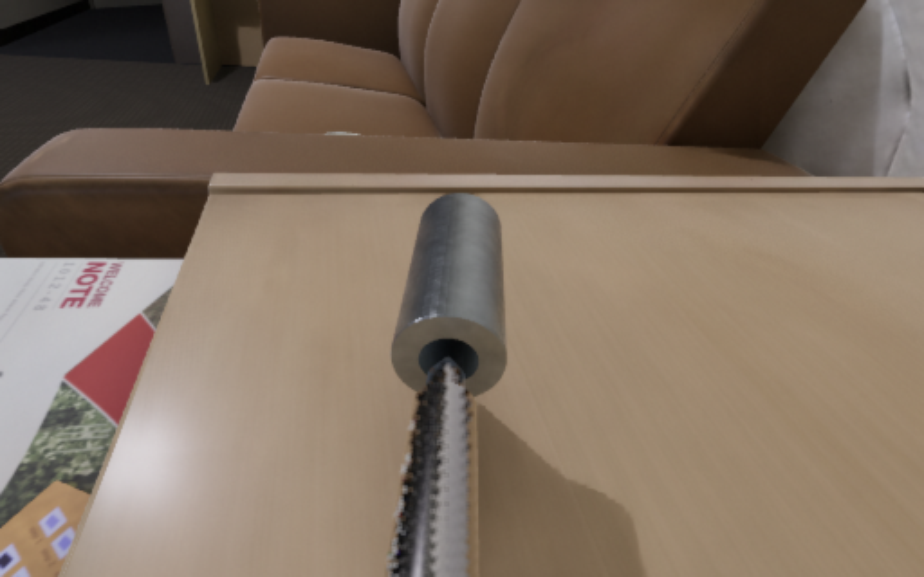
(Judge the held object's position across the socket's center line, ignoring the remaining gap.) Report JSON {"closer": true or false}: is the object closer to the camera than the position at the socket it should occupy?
{"closer": true}

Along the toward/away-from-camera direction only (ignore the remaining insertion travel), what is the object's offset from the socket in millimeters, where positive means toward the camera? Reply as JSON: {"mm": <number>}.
{"mm": 5.4}

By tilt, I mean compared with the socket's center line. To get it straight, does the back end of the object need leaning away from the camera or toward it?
Away from the camera
